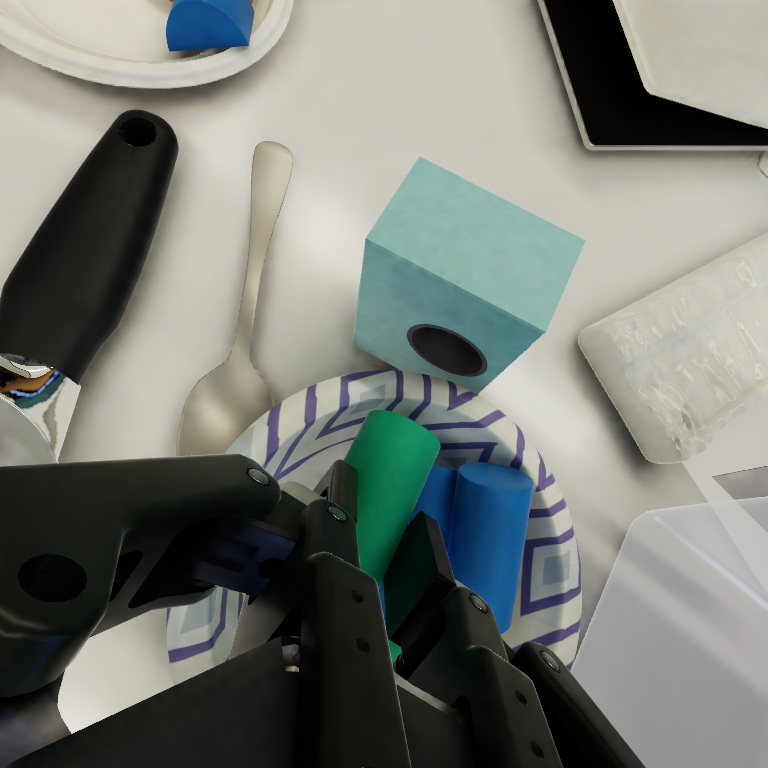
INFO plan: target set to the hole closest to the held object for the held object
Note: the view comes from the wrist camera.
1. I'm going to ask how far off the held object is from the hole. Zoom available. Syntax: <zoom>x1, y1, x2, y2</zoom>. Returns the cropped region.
<zoom>260, 260, 590, 590</zoom>
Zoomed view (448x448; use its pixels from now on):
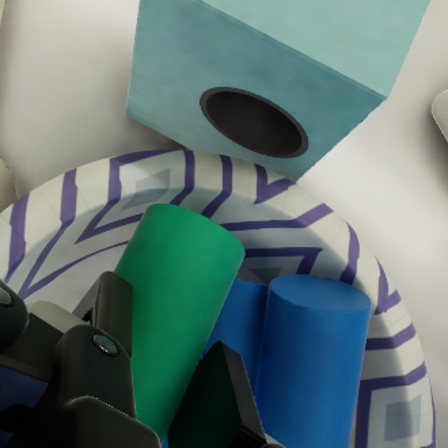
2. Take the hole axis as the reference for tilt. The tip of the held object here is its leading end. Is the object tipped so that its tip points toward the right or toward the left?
Its tip points toward the left.
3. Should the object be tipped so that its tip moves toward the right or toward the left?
Its tip should move toward the right.
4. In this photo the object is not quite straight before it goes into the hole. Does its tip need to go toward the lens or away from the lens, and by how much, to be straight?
Toward the lens, 3°
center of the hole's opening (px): (252, 124)
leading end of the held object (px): (195, 231)
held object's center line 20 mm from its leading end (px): (162, 300)
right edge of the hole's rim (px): (299, 148)
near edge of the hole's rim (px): (264, 101)
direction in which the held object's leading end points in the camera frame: [0.43, -0.82, 0.39]
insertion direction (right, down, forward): [0.46, -0.82, 0.33]
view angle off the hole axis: 63°
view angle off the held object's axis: 71°
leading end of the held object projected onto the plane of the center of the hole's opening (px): (251, 123)
